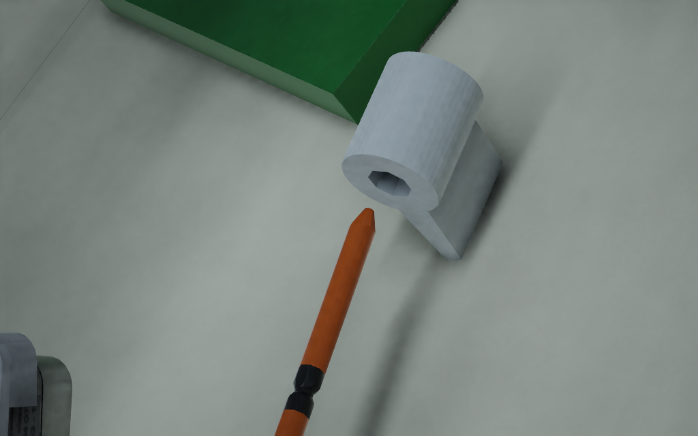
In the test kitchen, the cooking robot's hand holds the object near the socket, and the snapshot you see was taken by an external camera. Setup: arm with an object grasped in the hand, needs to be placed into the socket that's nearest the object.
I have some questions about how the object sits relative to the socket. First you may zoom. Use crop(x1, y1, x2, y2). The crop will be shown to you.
crop(280, 140, 500, 360)
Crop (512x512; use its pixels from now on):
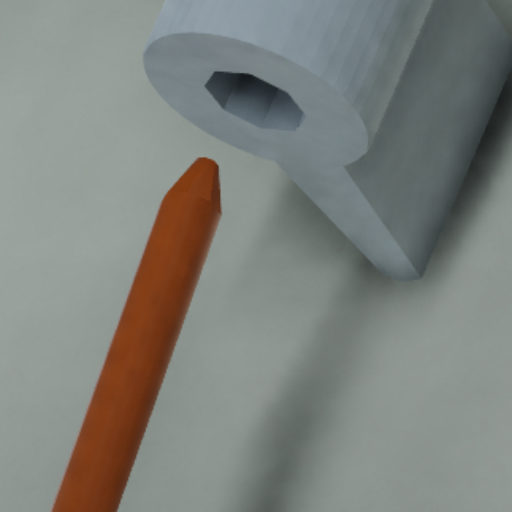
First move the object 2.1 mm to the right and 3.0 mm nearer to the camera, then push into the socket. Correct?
No. That move goes the wrong way. Swing the object's back end 4° to the left and 5° further from the camera, pivoting on its leading end. Shift the object 2.1 mm to the right and 3.0 mm further from the camera. Then guide it straight in.
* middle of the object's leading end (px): (207, 163)
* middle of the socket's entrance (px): (255, 101)
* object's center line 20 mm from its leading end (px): (153, 315)
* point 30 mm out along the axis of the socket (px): (154, 329)
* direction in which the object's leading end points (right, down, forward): [0.30, -0.82, 0.48]
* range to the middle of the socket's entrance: 71.2 cm
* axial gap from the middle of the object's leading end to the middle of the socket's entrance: 10.7 mm
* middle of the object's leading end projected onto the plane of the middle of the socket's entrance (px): (242, 83)
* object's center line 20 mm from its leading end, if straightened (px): (138, 317)
